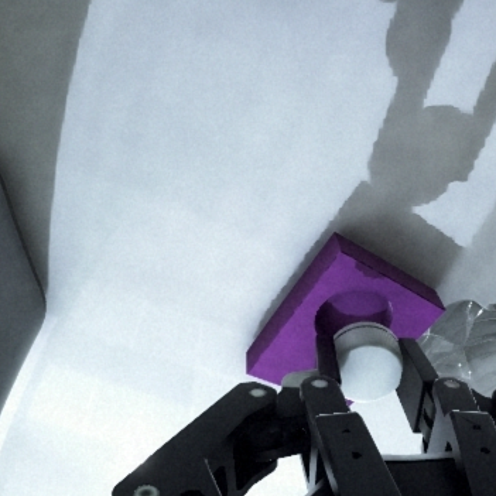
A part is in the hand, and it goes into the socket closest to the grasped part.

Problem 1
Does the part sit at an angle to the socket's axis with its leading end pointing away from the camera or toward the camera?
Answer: away
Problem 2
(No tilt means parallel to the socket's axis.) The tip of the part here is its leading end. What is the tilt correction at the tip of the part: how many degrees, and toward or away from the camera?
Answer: 11° toward the camera
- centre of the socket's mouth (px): (354, 320)
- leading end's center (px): (363, 353)
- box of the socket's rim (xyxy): [314, 287, 392, 349]
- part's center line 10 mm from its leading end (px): (366, 367)
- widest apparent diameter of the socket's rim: 80 px
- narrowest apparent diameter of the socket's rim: 60 px
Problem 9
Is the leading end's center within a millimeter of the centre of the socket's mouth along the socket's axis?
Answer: no
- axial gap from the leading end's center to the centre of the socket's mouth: 21.8 mm
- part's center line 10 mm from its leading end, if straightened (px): (368, 370)
